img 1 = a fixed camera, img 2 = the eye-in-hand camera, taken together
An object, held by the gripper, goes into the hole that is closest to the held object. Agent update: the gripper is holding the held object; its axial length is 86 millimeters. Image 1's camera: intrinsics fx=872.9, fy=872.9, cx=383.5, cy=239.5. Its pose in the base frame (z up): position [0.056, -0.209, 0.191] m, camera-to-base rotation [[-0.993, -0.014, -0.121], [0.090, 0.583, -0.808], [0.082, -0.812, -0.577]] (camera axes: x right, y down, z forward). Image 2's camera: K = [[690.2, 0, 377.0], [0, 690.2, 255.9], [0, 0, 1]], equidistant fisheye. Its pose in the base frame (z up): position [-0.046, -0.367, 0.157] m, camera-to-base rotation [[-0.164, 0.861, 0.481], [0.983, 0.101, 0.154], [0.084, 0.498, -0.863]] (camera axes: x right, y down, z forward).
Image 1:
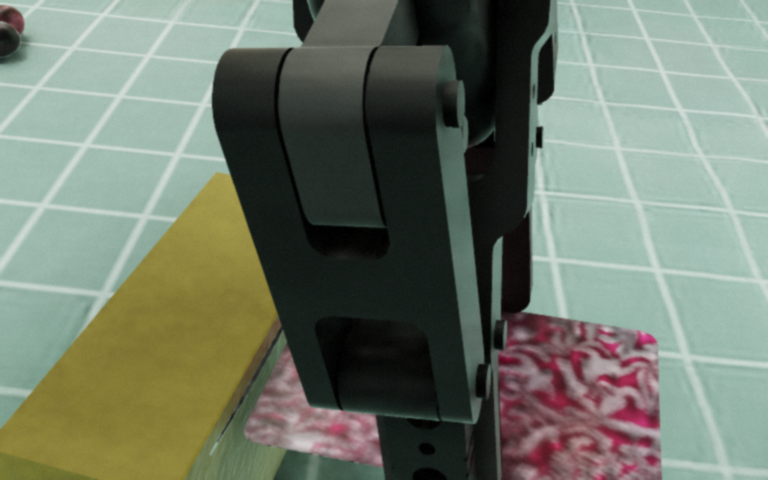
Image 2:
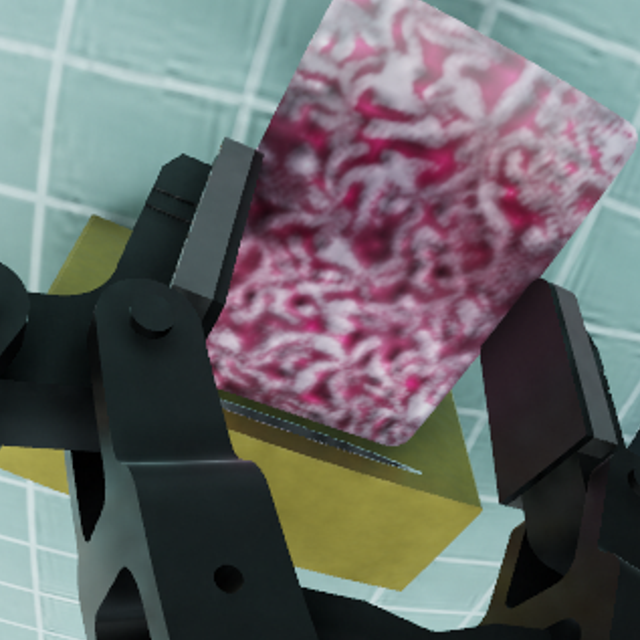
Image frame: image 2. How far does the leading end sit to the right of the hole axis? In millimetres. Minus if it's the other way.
-3.4
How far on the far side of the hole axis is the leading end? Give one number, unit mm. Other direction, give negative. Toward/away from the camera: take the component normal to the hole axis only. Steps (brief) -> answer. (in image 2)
Image 2: leading end at (283, 411), hole at (291, 427)
Image 1: leading end at (281, 352), hole at (268, 353)
Let g be the gap along the axis, d the offset away from image 2's camera, and s the offset to the right in image 2
s ≈ -3.4 mm
In image 2 it looks 1.9 mm out along the axis: 0.77 g + 0.63 d + 0.01 s = 1.9
In image 1 it looks -1.0 mm across the axis (down is positive): 0.91 d + 0.41 s = -1.0
Solving: g = 2.2 mm, d = 0.4 mm
=> 0.4
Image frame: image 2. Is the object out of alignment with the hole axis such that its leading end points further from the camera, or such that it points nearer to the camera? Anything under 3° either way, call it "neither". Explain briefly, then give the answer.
Leading end at (283, 411)
50 mm back along its center line: (399, 230)
If it were straight, that would be at (403, 222)
The difference has a component of 7.2 px nearer to the camera
At about 1.99 px/mm, that's 7.2 / 1.99 = 3.6 mm
Its back end leans asin(3.6 / 50) = 4° that way, so its leading end points further from the camera
=> Further
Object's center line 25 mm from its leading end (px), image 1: (385, 370)
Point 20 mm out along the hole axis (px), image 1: (350, 373)
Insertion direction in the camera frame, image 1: [-0.96, -0.21, 0.16]
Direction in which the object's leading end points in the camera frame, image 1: [-0.97, -0.14, 0.18]
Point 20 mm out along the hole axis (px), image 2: (334, 362)
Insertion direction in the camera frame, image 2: [-0.49, 0.78, 0.40]
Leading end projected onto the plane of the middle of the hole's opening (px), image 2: (279, 418)
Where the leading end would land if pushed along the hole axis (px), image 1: (272, 350)
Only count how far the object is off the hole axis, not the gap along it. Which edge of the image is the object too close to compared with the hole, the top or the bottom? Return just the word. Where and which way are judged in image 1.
top
